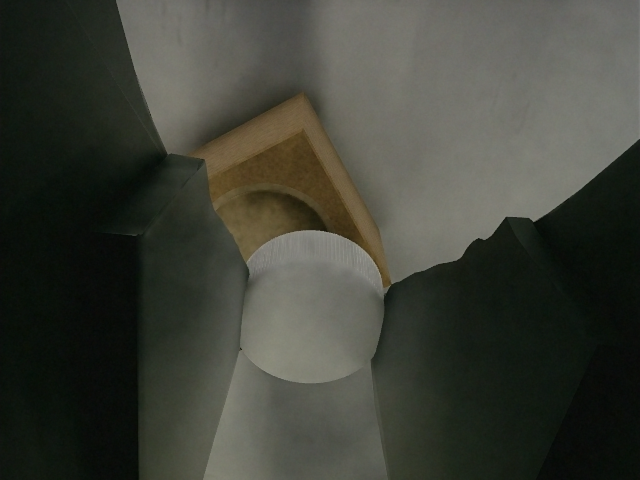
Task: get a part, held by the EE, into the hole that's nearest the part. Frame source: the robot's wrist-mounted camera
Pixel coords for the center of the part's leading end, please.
(310, 292)
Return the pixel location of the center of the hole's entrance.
(267, 247)
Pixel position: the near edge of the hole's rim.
(269, 190)
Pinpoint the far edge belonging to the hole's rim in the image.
(265, 298)
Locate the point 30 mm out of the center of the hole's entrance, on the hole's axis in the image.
(256, 332)
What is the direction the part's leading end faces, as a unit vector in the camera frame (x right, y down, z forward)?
[0.00, -0.50, 0.87]
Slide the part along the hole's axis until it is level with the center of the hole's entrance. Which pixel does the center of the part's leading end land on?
(310, 241)
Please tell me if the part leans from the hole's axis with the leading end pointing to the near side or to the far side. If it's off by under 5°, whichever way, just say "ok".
ok
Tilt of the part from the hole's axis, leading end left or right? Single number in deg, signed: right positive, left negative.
1
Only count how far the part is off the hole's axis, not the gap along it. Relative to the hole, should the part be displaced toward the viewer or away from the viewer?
Away from the viewer
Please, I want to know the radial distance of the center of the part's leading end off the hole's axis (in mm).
10.1 mm
